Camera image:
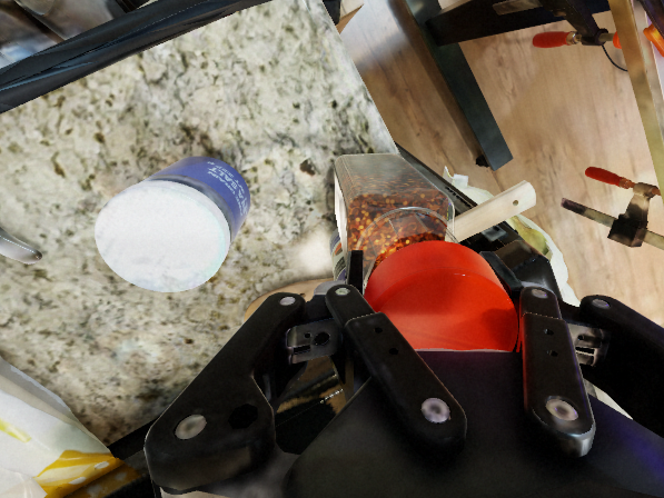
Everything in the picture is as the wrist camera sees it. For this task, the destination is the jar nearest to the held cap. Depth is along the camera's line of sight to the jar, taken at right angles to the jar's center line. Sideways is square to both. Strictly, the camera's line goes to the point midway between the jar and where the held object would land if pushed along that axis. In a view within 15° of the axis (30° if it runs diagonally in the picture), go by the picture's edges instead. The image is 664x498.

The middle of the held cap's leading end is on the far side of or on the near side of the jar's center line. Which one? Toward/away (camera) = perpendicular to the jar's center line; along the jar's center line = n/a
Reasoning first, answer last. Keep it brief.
Leading end at [430, 300], jar at [419, 279]
Gap along the axis ≈ 12.3 mm
Pushed straight on, it lands at [421, 283]
Its miss has a component of 4.5 px to the far side
Scale that way ≈ 1.79 px/mm
Offset = 4.5 / 1.79 = 2.5 mm
Answer: far side
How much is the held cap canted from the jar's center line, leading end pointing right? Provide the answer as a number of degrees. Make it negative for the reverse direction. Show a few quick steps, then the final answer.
Leading end at [430, 300]
20 mm back along its center line: [439, 335]
If it were straight, that would be at [449, 334]
The difference has a component of 8.3 px left
At about 2.75 px/mm, that's 8.3 / 2.75 = 3.0 mm
Its back end leans asin(3.0 / 20) = 9° that way, so its leading end points right
Answer: 9
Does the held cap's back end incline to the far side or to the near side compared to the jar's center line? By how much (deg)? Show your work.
If it were straight, the held cap would be seen about 42° from end-on
It's seen about 38° from end-on
Its back end leans 42 - 38 = 4° to the near side, so its leading end points to the far side
Answer: near side, 4°
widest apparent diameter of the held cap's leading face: 135 px
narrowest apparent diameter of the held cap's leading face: 111 px
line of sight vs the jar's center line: 38°
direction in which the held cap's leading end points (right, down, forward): [0.00, -0.36, 0.93]
